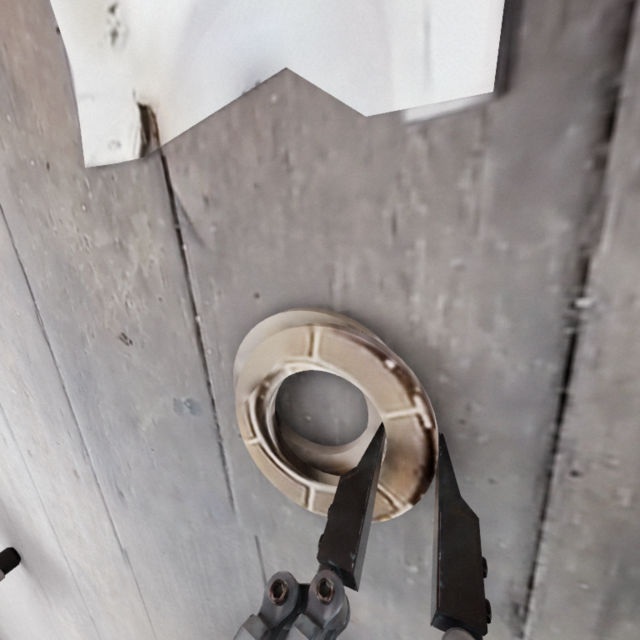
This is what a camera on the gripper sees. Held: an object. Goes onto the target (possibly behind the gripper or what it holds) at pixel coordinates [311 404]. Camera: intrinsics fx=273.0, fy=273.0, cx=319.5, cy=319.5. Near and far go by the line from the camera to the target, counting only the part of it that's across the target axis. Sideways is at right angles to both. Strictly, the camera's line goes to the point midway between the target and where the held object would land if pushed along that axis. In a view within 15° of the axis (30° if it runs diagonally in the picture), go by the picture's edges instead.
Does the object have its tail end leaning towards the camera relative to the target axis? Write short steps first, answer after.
Leading end at (327, 422)
10 mm back along its center line: (319, 433)
If it were straight, that would be at (319, 434)
The difference has a component of 0.9 px towards the camera
At about 1.58 px/mm, that's 0.9 / 1.58 = 0.6 mm
Its tail end leans asin(0.6 / 10) = 3° that way, so its leading end points away from the camera
So: Yes
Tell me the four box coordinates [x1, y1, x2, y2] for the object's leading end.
[243, 322, 438, 511]
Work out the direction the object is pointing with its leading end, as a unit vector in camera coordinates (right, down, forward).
[0.38, -0.21, 0.90]
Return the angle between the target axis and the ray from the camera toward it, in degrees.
41
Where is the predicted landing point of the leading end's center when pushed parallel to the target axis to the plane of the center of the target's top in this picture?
(330, 416)
